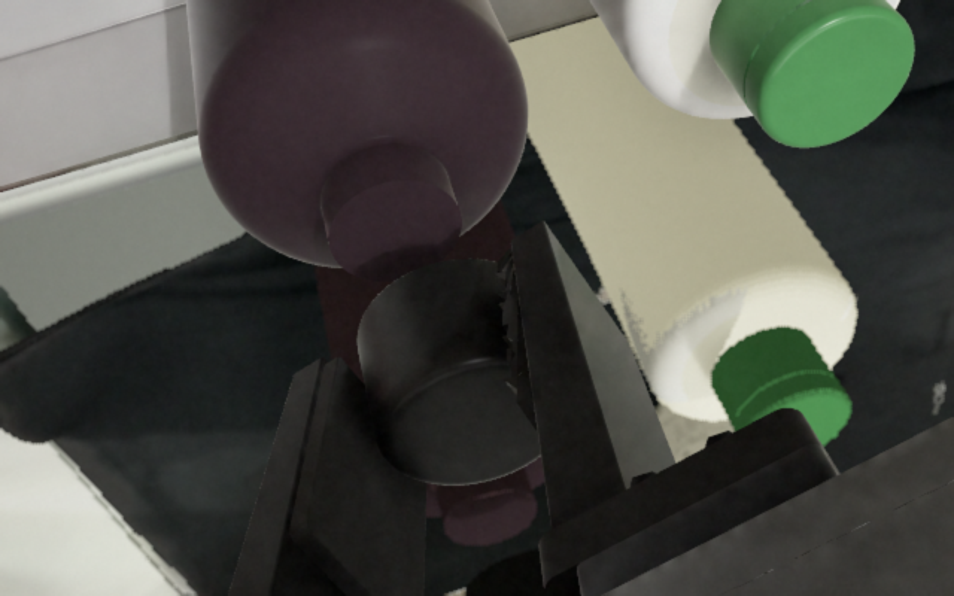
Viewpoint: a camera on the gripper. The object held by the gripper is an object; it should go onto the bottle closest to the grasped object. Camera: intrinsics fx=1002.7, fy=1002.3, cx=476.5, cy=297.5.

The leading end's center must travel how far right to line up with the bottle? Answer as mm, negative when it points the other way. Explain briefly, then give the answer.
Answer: Leading end at [450, 328], bottle at [396, 233]
Gap along the axis ≈ 23.0 mm
Pushed straight on, it lands at [424, 243]
Its miss has a component of 24.9 px right
Scale that way ≈ 5.17 px/mm
Offset = 24.9 / 5.17 = 4.8 mm
Answer: -4.8
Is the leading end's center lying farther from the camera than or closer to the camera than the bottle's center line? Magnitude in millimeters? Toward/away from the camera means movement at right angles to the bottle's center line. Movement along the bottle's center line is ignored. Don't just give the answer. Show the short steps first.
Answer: Leading end at [450, 328], bottle at [396, 233]
Gap along the axis ≈ 23.0 mm
Pushed straight on, it lands at [424, 243]
Its miss has a component of 17.3 px farther from the camera
Scale that way ≈ 3.75 px/mm
Offset = 17.3 / 3.75 = 4.6 mm
Answer: 4.6 mm farther
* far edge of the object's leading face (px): [466, 386]
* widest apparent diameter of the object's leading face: 189 px
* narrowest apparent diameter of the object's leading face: 129 px
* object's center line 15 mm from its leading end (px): [468, 390]
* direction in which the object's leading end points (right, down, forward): [-0.22, -0.68, 0.70]
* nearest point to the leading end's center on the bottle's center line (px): [420, 319]
